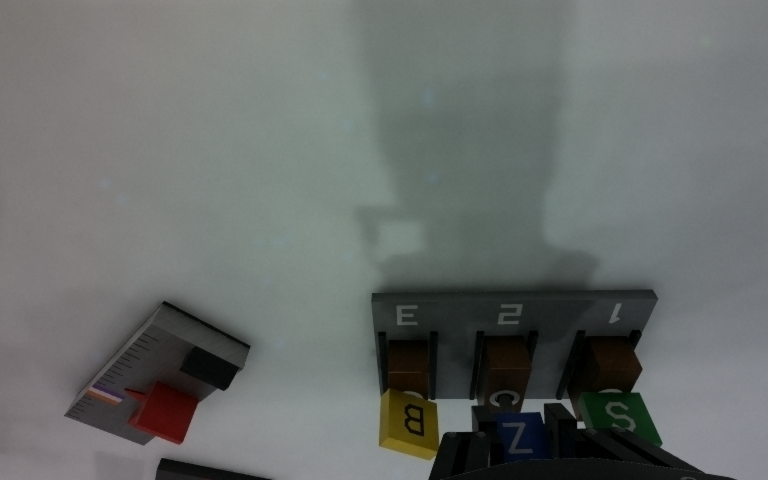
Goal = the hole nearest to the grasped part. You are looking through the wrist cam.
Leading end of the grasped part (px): [504, 397]
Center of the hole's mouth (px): [504, 398]
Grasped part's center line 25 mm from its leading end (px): [517, 448]
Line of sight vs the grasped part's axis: 54.8 degrees
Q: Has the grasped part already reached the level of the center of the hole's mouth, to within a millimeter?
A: Yes
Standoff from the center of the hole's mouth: 0.6 mm
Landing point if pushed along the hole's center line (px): [503, 396]
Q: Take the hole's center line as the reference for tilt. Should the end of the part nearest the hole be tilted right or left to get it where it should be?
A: right
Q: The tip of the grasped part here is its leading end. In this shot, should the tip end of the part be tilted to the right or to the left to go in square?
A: It should be tilted to the right.
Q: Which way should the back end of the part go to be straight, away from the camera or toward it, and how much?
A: Away from the camera, 4.3 degrees.
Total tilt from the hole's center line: 5.2 degrees
